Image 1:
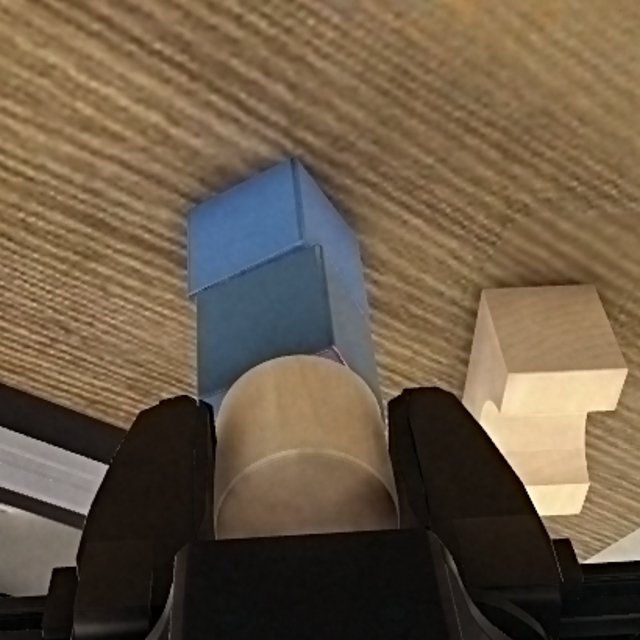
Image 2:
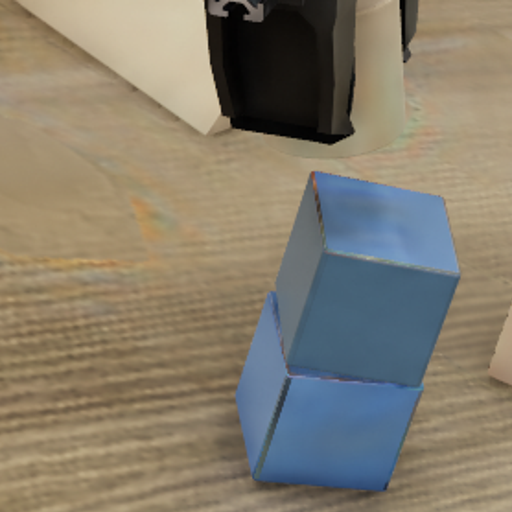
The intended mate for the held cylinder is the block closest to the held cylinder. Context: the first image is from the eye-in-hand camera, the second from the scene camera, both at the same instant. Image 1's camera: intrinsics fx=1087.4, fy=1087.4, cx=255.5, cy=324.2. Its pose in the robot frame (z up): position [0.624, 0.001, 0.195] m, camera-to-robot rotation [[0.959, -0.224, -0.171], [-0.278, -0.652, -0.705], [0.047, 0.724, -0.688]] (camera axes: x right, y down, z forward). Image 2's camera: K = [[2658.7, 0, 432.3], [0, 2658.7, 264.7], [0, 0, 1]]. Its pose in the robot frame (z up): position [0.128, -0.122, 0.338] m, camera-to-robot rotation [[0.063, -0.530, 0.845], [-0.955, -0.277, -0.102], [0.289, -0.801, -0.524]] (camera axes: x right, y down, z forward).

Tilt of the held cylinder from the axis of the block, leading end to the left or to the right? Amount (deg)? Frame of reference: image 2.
right, 20°
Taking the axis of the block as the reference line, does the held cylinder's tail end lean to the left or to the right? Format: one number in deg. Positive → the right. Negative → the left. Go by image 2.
-20
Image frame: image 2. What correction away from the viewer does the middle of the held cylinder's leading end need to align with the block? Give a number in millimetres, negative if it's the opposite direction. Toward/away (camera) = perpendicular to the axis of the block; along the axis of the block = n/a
-2.4
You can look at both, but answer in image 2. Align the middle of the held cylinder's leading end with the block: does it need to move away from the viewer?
no
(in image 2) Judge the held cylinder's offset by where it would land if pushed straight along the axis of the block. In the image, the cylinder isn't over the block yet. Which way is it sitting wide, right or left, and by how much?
Left, 16.0 mm
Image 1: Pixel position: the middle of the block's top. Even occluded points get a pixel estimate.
(295,415)
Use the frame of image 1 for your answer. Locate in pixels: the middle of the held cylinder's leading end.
(299,426)
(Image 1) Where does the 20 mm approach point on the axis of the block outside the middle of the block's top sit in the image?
(303,499)
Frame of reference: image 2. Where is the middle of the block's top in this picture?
(385,220)
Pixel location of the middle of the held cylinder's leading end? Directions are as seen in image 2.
(333,127)
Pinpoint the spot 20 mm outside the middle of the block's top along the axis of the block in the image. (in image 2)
(413,139)
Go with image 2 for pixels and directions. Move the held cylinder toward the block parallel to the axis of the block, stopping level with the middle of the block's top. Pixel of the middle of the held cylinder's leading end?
(312,190)
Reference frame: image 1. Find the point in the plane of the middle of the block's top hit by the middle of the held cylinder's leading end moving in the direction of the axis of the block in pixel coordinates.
(293,361)
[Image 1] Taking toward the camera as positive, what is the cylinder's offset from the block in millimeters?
16.2 mm
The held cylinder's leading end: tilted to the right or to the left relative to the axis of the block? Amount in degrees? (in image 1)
0°
